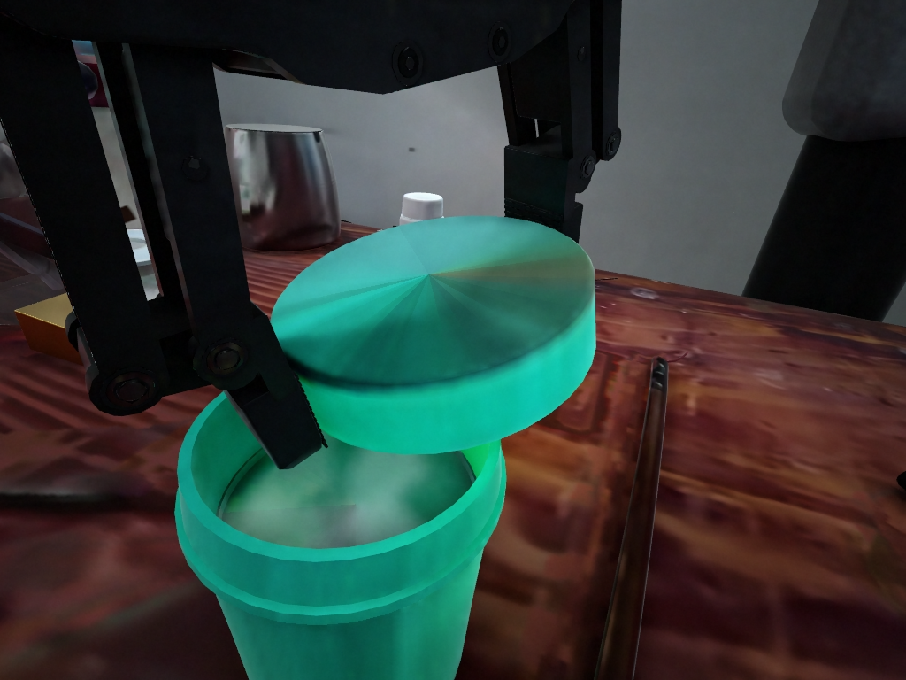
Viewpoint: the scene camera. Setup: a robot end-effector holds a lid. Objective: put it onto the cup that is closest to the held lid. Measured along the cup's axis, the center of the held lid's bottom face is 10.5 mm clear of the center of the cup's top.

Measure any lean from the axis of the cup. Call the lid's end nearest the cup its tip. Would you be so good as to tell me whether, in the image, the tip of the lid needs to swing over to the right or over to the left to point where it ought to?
It needs to swing 12.6° over to the left.
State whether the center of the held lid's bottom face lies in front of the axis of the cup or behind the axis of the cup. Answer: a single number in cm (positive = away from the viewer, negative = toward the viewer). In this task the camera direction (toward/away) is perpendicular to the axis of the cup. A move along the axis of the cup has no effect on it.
1.67
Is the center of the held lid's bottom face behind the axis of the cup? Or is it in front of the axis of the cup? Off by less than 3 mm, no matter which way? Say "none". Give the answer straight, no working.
behind
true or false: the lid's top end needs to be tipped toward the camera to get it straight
false
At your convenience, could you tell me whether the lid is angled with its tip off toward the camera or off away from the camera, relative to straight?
Away
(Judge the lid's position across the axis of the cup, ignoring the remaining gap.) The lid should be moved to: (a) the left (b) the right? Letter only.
a
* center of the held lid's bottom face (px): (441, 336)
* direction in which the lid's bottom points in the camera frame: [0.14, 0.80, 0.58]
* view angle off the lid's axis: 55.2°
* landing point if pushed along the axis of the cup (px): (438, 375)
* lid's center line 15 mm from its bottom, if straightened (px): (444, 272)
